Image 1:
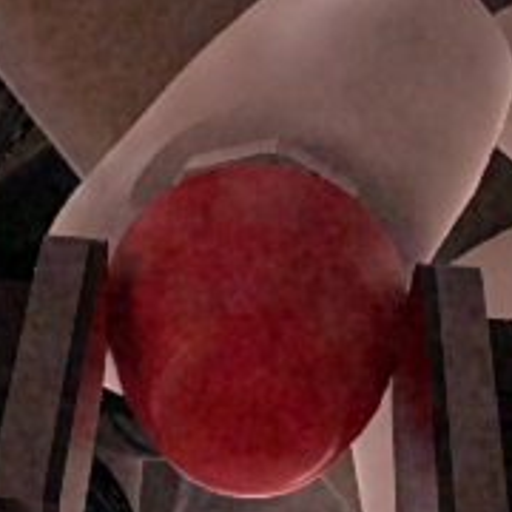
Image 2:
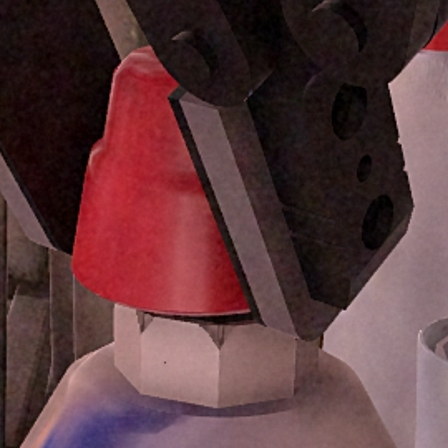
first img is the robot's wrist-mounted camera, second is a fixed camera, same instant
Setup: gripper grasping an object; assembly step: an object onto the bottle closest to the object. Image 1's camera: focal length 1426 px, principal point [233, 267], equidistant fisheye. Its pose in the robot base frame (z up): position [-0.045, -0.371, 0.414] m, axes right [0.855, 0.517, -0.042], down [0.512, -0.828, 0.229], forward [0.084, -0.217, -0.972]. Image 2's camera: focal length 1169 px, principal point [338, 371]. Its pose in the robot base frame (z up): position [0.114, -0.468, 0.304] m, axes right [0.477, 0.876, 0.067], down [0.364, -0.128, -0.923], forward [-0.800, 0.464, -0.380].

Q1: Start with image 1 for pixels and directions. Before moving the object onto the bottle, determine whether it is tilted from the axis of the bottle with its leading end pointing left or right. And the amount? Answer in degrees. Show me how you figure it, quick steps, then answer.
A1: Leading end at [255, 310]
20 mm back along its center line: [252, 377]
If it were straight, that would be at [250, 361]
The difference has a component of 1.6 px right
At about 9.91 px/mm, that's 1.6 / 9.91 = 0.2 mm
Its back end leans asin(0.2 / 20) = 1° that way, so its leading end points left
Answer: 1° left
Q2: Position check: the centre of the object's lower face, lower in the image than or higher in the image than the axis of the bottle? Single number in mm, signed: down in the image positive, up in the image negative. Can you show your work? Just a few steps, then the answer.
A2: Leading end at [255, 310], bottle at [257, 269]
Gap along the axis ≈ 4.5 mm
Pushed straight on, it lands at [256, 300]
Its miss has a component of 31.2 px down in the image
Scale that way ≈ 8.3 px/mm
Offset = 31.2 / 8.3 = 3.8 mm
Answer: 3.8
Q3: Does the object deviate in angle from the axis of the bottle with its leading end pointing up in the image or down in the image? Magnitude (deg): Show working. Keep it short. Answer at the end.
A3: Leading end at [255, 310]
20 mm back along its center line: [252, 377]
If it were straight, that would be at [250, 361]
The difference has a component of 16.5 px down in the image
At about 9.45 px/mm, that's 16.5 / 9.45 = 1.7 mm
Its back end leans asin(1.7 / 20) = 5° that way, so its leading end points up in the image
Answer: 5° up
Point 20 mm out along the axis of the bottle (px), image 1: [252, 313]
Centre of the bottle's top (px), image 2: [219, 291]
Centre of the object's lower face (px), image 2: [203, 265]
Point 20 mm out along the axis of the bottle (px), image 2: [223, 148]
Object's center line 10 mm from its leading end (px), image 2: [202, 195]
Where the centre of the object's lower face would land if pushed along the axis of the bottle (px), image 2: [203, 297]
